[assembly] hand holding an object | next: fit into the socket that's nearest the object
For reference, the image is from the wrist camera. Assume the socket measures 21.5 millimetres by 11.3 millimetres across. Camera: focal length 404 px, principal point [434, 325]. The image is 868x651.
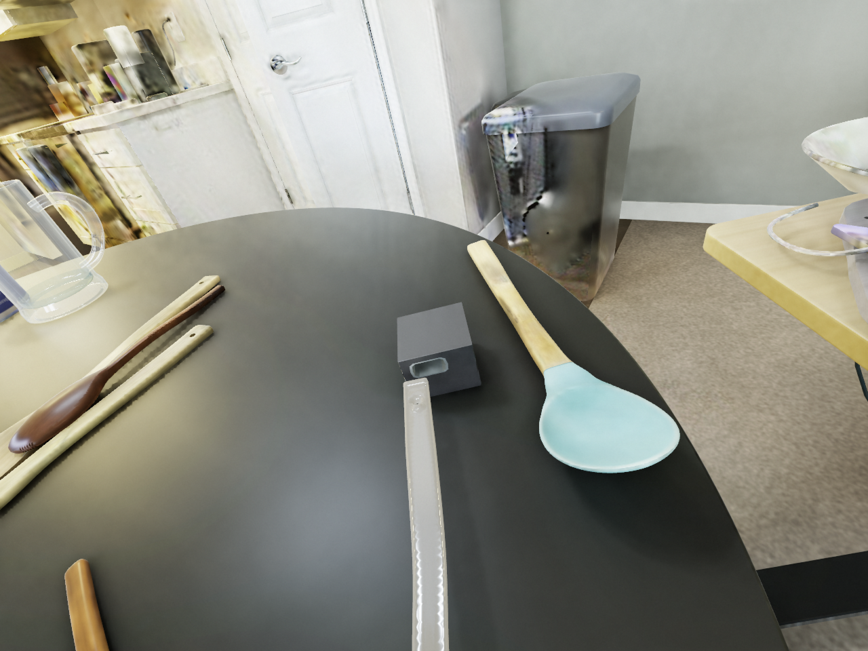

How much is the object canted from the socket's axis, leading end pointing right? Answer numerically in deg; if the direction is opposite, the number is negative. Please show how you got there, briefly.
Leading end at [415, 381]
50 mm back along its center line: [419, 443]
If it were straight, that would be at [419, 448]
The difference has a component of 0.0 px right
At about 1.9 px/mm, that's 0.0 / 1.9 = 0.0 mm
Its rear end leans asin(0.0 / 50) = 0° that way
Final answer: 0
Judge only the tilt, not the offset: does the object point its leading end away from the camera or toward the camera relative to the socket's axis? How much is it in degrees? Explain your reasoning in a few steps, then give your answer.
If it were straight, the object would be seen about 44° from end-on
It's seen about 40° from end-on
Its rear end leans 44 - 40 = 4° toward the camera, so its leading end points away from the camera
Final answer: away, 4°
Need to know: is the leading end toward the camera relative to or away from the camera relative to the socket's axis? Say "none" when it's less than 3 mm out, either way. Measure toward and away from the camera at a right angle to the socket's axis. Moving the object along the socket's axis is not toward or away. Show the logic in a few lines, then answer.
Leading end at [415, 381], socket at [429, 367]
Gap along the axis ≈ 7.4 mm
Pushed straight in, it lands at [415, 373]
Its miss has a component of 4.6 px away from the camera
Scale that way ≈ 1.15 px/mm
Offset = 4.6 / 1.15 = 4.0 mm
Final answer: away
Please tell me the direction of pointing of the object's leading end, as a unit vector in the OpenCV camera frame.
[-0.08, -0.53, 0.84]
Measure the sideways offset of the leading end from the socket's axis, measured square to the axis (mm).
10.0 mm
